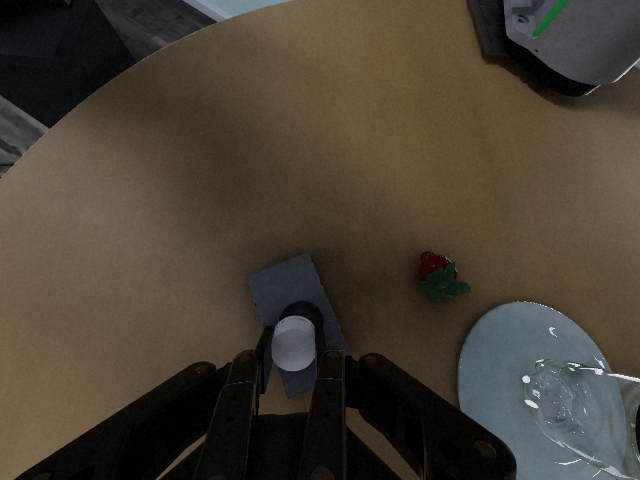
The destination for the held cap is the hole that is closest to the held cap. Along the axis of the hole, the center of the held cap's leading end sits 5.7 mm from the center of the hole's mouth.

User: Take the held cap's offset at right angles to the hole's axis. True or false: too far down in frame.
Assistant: True
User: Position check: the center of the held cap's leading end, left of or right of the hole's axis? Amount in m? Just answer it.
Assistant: Left, 0.005 m
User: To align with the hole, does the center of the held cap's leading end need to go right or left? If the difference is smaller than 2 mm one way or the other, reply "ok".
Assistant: Right
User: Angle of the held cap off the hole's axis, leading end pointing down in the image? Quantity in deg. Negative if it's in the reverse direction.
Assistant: -20.8
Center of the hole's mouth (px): [301, 325]
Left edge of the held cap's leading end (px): [273, 336]
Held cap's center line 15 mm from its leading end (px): [293, 348]
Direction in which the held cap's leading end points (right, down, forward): [-0.05, -0.11, 0.99]
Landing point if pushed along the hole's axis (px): [295, 334]
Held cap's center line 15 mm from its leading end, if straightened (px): [294, 340]
